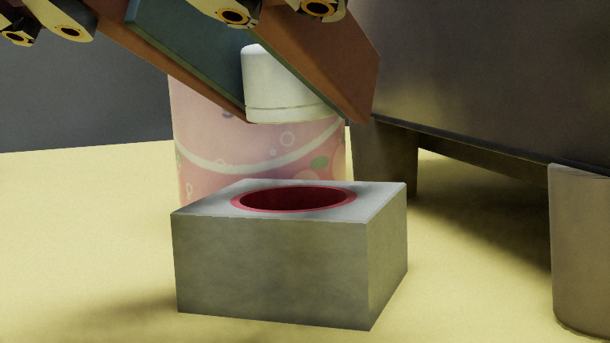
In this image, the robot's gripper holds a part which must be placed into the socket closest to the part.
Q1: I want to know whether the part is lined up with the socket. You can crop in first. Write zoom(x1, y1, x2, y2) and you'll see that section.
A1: zoom(180, 0, 430, 250)
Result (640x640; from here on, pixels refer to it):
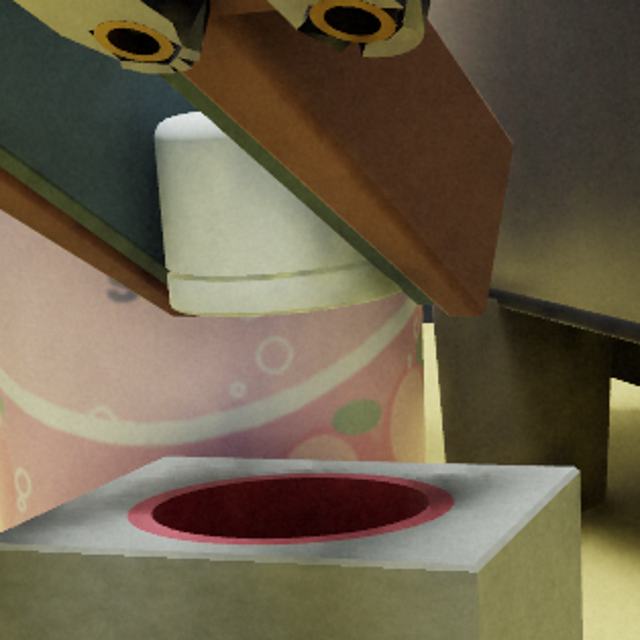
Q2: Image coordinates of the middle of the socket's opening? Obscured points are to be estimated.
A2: [290, 505]
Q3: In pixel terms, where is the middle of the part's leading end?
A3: [291, 294]
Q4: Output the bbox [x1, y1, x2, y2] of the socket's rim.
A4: [151, 477, 429, 538]
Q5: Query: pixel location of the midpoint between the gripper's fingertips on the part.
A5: [326, 222]
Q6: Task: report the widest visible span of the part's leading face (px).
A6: 243
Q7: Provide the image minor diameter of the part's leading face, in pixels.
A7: 37
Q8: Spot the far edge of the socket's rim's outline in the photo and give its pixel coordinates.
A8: [289, 478]
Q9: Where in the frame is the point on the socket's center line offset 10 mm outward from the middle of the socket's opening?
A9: [286, 416]
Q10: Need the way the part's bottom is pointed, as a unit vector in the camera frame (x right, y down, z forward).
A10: [0.10, 0.97, 0.23]
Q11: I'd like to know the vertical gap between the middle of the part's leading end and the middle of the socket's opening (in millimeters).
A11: 23.3
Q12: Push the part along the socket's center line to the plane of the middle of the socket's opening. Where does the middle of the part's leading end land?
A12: [301, 502]
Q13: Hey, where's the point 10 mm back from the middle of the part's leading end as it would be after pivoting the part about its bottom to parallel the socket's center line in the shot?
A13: [287, 202]
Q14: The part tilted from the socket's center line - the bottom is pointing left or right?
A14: Right
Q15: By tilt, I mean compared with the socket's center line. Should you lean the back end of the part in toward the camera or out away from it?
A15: away
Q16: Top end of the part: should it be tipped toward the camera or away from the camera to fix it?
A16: away
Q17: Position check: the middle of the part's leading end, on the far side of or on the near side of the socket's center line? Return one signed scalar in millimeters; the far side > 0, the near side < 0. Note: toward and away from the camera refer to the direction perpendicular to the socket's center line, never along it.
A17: 1.3
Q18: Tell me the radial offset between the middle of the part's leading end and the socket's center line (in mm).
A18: 1.8
